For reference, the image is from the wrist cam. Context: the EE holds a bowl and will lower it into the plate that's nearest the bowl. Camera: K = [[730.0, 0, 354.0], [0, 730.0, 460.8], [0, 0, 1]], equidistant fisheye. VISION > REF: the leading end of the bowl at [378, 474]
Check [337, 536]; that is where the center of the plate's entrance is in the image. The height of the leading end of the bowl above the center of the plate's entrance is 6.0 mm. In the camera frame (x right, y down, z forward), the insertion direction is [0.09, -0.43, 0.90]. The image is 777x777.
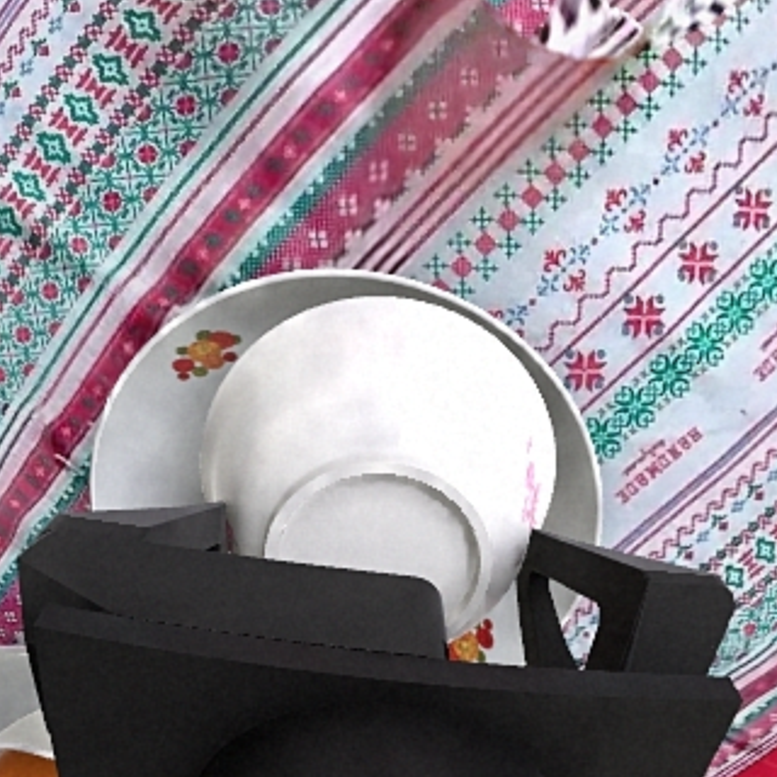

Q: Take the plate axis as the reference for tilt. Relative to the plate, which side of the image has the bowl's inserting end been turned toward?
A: Left

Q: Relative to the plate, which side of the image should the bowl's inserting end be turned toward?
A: Right

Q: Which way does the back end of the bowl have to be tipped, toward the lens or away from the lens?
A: Away from the lens

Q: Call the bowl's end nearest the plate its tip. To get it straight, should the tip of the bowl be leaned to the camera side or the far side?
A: Lean it 3.9° to the camera side.

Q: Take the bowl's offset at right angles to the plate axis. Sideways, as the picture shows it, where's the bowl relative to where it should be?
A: Too far right

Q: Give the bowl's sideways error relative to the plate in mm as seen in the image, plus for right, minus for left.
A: +9.4 mm

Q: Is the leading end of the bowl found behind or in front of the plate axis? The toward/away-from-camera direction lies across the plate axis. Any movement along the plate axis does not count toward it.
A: In front

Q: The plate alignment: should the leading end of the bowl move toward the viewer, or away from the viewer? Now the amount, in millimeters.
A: 28.5 mm away

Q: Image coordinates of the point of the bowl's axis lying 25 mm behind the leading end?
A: [378, 509]

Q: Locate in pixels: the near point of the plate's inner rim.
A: [379, 280]

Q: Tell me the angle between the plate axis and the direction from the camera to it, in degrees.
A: 32.0

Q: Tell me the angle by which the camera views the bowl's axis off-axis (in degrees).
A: 23.0

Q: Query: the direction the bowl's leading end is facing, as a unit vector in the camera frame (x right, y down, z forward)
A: [0.03, -0.37, 0.93]

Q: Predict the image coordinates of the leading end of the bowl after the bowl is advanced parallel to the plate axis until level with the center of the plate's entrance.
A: [379, 465]
